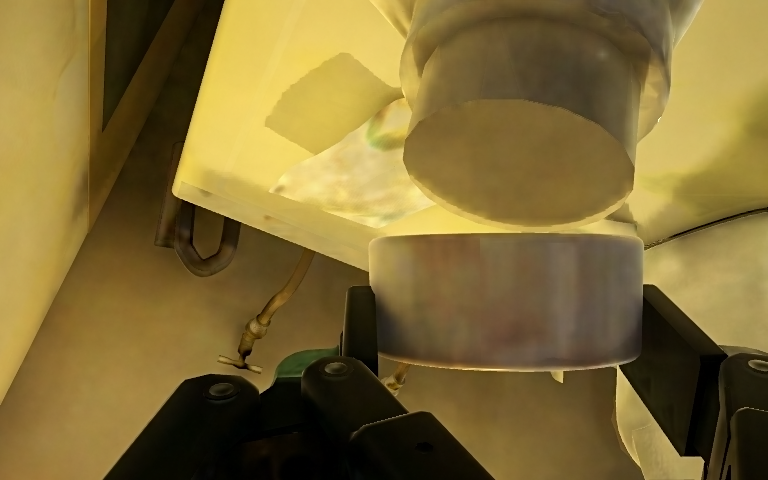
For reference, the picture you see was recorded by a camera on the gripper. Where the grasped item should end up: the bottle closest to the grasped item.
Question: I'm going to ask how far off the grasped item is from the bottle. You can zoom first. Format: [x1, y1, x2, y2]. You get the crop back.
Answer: [320, 30, 720, 430]
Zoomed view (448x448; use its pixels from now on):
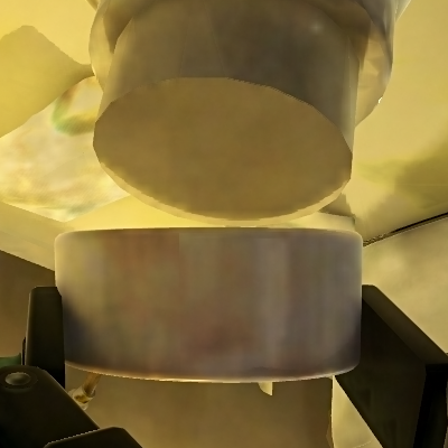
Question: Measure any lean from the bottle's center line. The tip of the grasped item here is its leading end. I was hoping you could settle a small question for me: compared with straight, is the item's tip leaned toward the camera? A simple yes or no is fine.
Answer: Yes
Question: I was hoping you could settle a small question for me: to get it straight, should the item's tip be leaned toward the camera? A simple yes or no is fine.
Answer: No
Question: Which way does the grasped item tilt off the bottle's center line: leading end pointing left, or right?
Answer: left
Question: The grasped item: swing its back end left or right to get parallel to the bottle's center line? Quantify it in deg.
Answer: left, 10°
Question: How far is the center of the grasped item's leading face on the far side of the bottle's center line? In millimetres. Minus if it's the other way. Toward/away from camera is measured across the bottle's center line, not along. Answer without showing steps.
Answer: 0
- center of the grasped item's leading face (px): (203, 232)
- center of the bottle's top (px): (216, 162)
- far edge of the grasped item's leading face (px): (191, 236)
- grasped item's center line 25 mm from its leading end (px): (204, 353)
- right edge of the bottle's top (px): (349, 182)
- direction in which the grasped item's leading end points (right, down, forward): [0.00, -1.00, 0.03]
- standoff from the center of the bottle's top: 17 mm
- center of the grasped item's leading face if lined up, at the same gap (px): (204, 231)
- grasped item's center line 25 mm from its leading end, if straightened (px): (183, 344)
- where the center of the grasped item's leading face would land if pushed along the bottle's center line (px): (215, 162)
